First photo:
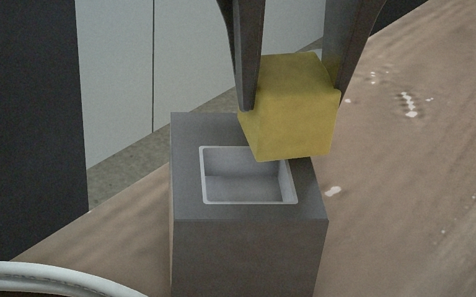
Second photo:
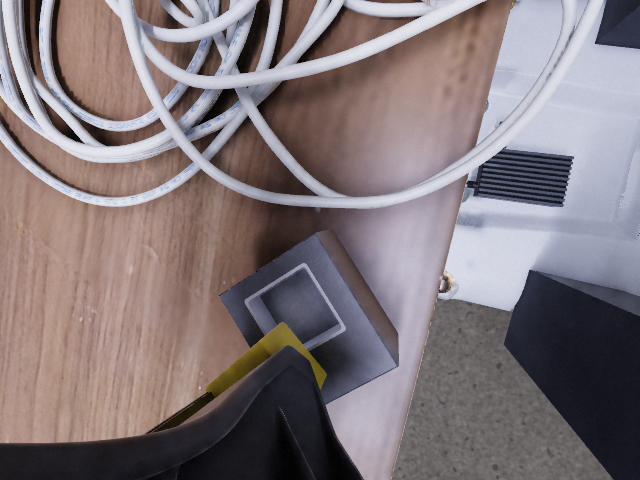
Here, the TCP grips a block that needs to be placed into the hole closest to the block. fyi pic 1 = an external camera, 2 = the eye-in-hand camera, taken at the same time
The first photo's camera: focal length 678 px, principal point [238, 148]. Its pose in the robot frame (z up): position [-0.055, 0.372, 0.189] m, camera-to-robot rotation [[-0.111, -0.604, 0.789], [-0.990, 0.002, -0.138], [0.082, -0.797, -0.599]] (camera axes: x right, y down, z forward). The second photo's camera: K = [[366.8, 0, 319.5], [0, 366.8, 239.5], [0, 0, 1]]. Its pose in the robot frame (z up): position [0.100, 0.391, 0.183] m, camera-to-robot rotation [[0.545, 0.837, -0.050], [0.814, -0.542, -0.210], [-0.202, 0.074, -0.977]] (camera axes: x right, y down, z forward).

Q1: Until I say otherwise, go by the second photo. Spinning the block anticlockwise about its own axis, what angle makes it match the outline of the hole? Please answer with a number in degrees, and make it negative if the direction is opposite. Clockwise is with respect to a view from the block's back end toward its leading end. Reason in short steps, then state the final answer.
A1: Across its leading end, its midline runs from [259, 340] to [303, 394]
Matched to the hole, that would run from [264, 337] to [299, 397]
So it's rolled about 9° anticlockwise
Final answer: -9
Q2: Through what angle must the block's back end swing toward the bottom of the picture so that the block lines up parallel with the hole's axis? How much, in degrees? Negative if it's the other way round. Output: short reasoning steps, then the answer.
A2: Leading end at [281, 367]
10 mm back along its center line: [272, 378]
If it were straight, that would be at [272, 379]
The difference has a component of 0.9 px toward the top of the picture
At about 2.84 px/mm, that's 0.9 / 2.84 = 0.3 mm
Its back end leans asin(0.3 / 10) = 2° that way, so its leading end points toward the bottom of the picture
Final answer: 2
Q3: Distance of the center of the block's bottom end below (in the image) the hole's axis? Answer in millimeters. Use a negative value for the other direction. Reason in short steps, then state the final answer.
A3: Leading end at [281, 367], hole at [293, 314]
Gap along the axis ≈ 5.0 mm
Pushed straight in, it lands at [285, 361]
Its miss has a component of 47.8 px toward the bottom of the picture
Scale that way ≈ 2.58 px/mm
Offset = 47.8 / 2.58 = 18.5 mm
Final answer: 18.5
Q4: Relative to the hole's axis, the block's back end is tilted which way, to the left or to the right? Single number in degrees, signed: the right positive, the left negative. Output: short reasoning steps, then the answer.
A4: Leading end at [281, 367]
10 mm back along its center line: [272, 378]
If it were straight, that would be at [272, 379]
The difference has a component of 0.2 px to the left
At about 2.81 px/mm, that's 0.2 / 2.81 = 0.1 mm
Its back end leans asin(0.1 / 10) = 1° that way, so its leading end points to the right
Final answer: -1
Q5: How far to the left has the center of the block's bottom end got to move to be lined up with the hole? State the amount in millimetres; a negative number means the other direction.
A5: -3.4
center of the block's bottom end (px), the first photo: [281, 136]
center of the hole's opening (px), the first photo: [246, 173]
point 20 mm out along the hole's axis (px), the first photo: [252, 122]
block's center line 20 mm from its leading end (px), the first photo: [289, 86]
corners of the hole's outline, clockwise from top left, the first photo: [202, 147], [281, 148], [294, 201], [207, 201]
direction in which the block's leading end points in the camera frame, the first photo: [-0.07, 0.78, 0.62]
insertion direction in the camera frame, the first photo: [-0.08, 0.80, 0.60]
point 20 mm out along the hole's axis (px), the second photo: [276, 331]
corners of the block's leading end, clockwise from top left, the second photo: [236, 360], [283, 319], [328, 374], [278, 413]
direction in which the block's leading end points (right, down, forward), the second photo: [0.21, -0.04, 0.98]
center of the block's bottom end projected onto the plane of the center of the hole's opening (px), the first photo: [280, 148]
